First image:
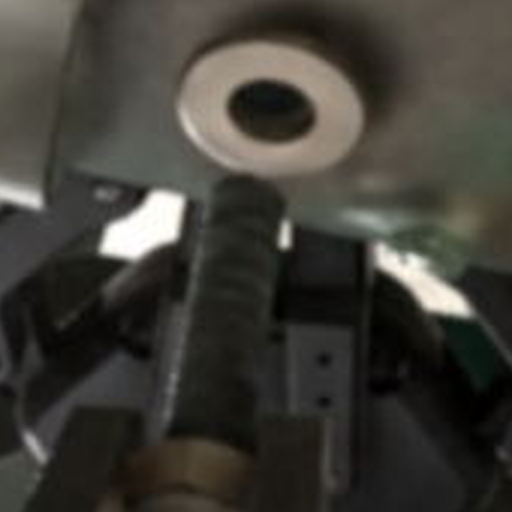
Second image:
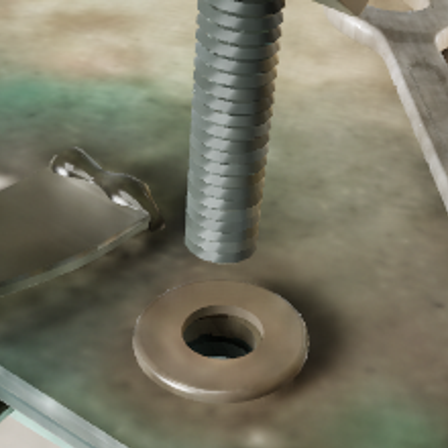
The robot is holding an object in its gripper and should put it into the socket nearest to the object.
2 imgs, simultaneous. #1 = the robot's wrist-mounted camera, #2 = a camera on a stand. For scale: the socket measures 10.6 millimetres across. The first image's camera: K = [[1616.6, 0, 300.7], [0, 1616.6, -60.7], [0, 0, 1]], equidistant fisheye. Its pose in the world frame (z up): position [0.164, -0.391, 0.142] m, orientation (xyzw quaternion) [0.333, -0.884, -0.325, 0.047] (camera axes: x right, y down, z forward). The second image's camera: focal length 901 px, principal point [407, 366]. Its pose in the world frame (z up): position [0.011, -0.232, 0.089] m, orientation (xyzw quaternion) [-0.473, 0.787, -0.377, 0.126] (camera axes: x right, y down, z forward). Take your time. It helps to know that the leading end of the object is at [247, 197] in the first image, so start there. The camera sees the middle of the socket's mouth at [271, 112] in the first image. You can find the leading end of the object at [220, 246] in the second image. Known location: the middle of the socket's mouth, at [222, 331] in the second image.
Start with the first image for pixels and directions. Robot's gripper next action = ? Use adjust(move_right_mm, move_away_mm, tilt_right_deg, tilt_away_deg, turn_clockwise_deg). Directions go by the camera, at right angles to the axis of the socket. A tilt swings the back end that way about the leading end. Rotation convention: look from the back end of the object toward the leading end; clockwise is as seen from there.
adjust(0.6, -0.1, -2, 2, 0)
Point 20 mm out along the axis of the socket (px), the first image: [245, 233]
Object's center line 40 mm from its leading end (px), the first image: [199, 482]
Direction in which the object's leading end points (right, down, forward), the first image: [0.09, -0.58, 0.81]
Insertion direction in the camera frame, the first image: [0.13, -0.61, 0.78]
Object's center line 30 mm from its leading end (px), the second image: [240, 17]
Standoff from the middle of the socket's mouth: 14 mm
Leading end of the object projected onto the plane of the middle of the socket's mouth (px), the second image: [218, 330]
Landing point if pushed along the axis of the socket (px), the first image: [266, 111]
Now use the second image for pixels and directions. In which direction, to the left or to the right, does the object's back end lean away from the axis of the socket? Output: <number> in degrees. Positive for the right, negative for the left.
+3
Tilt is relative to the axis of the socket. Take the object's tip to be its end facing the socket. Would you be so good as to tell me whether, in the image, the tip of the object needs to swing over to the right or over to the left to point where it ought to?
It needs to swing 3° over to the right.
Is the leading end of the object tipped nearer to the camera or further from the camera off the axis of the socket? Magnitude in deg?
Nearer, 1°
